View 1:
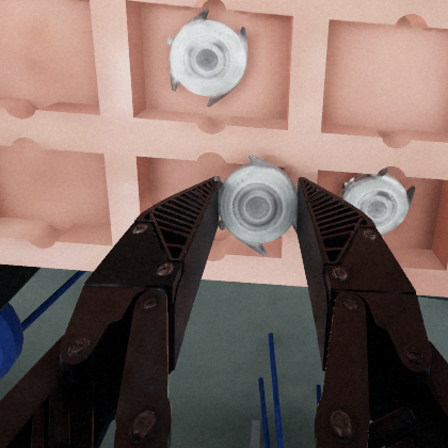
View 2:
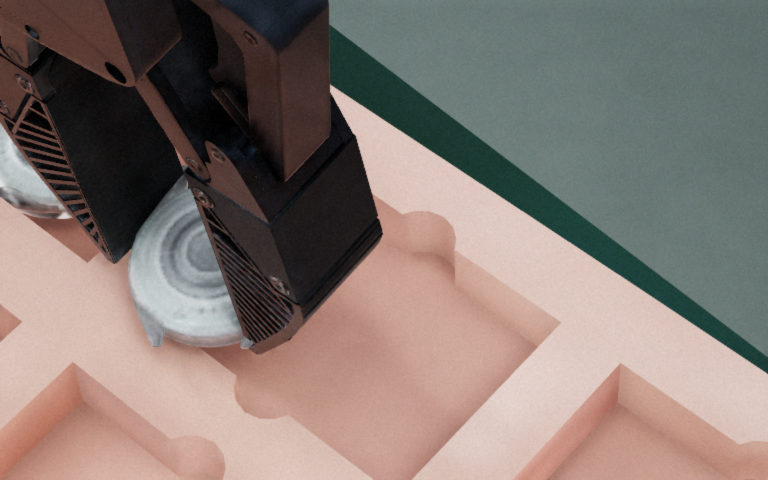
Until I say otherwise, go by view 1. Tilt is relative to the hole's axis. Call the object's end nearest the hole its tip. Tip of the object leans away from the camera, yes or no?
Yes

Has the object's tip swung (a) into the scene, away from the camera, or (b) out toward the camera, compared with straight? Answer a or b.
a

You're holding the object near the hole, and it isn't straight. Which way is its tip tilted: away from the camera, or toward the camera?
away

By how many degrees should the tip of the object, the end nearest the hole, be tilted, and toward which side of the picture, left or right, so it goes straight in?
2° to the left

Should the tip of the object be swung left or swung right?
It should be swung left.

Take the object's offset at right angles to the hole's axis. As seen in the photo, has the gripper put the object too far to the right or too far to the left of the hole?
It has put it too far to the right.

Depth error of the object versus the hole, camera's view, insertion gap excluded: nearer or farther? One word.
nearer

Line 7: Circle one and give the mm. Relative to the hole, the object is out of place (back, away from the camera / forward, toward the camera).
Forward, toward the camera, 17.7 mm
